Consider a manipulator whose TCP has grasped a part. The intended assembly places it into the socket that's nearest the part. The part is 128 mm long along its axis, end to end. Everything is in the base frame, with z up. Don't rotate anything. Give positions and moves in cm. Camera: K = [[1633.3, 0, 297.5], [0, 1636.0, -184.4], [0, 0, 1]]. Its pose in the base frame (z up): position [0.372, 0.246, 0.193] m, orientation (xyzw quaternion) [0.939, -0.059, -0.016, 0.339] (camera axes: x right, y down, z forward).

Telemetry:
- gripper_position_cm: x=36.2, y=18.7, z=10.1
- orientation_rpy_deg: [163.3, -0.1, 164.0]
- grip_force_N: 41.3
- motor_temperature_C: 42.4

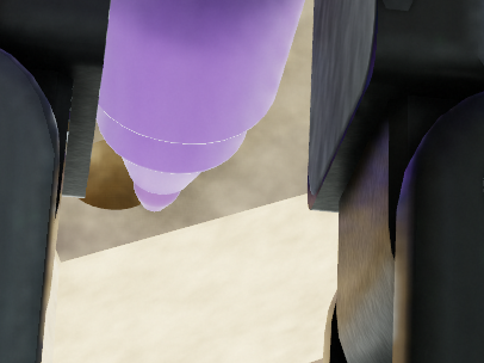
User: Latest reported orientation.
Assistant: [163.3, -0.1, 164.0]
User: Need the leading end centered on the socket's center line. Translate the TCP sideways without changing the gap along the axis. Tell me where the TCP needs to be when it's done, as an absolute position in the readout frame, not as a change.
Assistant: x=35.8, y=18.8, z=9.4
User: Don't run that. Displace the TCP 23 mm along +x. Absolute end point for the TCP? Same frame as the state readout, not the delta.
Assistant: x=38.5, y=18.7, z=10.1
